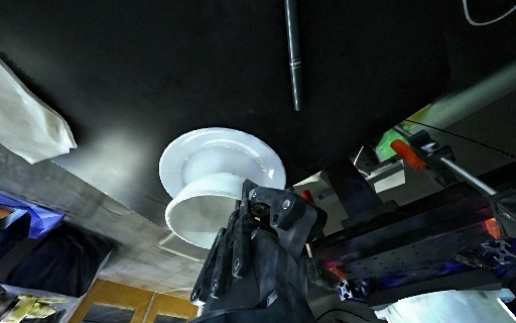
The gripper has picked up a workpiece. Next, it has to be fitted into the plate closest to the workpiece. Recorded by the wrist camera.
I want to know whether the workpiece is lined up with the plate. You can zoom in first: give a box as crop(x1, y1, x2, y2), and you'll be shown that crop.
crop(90, 40, 350, 300)
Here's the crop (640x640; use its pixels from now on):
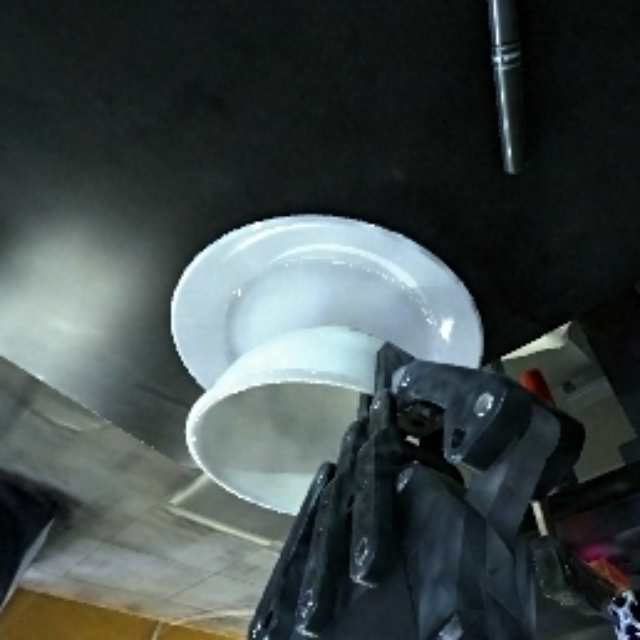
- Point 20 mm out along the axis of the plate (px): [327, 380]
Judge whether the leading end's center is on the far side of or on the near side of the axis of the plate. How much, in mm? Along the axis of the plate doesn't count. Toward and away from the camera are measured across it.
Can't tell exactly from this view: somewhere between 1 mm to the far side and 11 mm to the far side. A closer look or another angle would help.
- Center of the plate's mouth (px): [332, 356]
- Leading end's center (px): [341, 367]
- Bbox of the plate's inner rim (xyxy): [180, 229, 474, 438]
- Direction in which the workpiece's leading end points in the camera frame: [0.02, -0.62, 0.79]
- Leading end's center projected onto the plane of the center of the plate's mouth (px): [342, 360]
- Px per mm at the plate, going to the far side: 1.1
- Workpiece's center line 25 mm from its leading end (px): [334, 400]
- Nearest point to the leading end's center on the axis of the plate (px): [331, 363]
